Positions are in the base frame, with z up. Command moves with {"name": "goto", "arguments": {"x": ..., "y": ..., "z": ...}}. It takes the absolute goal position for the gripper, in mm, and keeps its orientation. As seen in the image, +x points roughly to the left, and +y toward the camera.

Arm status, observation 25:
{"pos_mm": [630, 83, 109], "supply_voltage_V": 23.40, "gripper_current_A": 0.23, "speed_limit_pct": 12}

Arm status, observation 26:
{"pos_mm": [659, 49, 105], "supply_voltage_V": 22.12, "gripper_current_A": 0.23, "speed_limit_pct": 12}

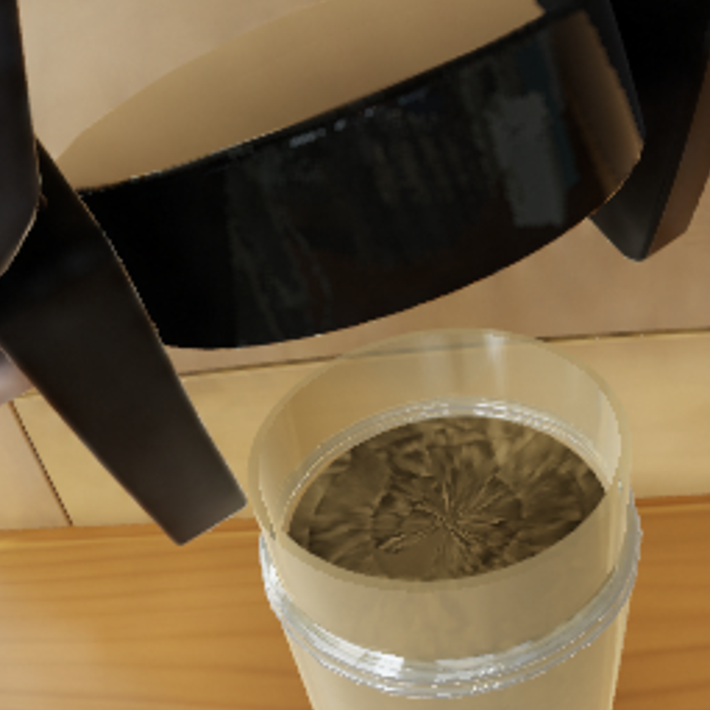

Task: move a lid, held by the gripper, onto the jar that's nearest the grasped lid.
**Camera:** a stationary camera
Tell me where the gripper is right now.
[659, 49, 105]

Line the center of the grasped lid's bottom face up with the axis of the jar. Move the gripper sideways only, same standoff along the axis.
{"name": "goto", "arguments": {"x": 657, "y": 47, "z": 105}}

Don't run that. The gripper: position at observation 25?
[630, 83, 109]
